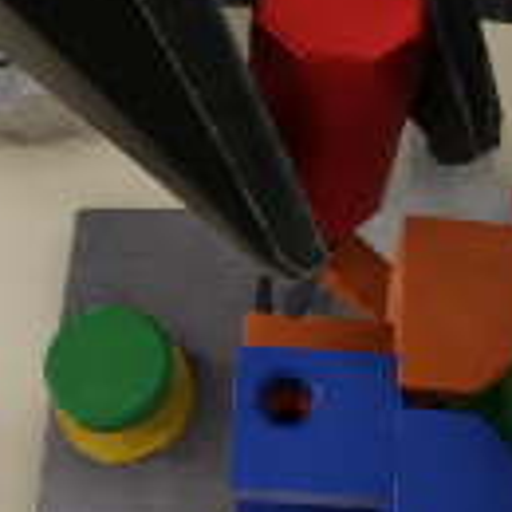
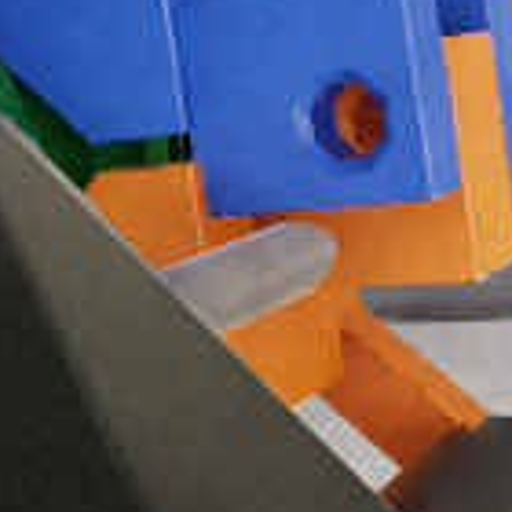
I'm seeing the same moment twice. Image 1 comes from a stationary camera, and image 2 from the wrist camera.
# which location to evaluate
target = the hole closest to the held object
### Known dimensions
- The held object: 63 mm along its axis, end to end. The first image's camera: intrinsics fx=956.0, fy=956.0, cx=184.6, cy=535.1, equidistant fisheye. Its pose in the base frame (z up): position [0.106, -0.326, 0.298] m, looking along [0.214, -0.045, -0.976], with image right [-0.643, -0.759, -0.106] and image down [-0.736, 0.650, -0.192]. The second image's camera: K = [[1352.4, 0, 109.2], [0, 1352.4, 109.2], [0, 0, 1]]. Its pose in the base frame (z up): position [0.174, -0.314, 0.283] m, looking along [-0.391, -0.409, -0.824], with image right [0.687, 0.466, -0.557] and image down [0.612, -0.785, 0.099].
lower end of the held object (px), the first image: (291, 312)
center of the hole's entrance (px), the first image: (287, 397)
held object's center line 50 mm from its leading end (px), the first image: (327, 90)
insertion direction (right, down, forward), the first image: [0.11, 0.19, 0.98]
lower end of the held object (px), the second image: (324, 244)
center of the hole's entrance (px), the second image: (341, 122)
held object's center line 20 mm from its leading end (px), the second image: (200, 298)
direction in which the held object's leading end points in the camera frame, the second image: [0.61, -0.14, 0.78]
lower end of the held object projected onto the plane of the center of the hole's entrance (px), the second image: (358, 229)
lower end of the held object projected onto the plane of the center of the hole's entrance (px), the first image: (291, 333)
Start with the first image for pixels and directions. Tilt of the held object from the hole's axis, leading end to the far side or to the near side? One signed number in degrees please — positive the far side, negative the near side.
-1
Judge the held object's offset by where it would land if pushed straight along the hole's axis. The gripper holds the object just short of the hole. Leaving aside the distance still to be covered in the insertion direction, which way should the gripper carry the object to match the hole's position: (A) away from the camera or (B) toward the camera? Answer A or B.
B
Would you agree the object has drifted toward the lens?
No
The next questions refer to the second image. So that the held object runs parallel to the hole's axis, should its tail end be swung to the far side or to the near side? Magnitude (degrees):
near side, 4°
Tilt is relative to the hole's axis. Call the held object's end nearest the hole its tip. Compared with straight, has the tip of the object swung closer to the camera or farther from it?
closer
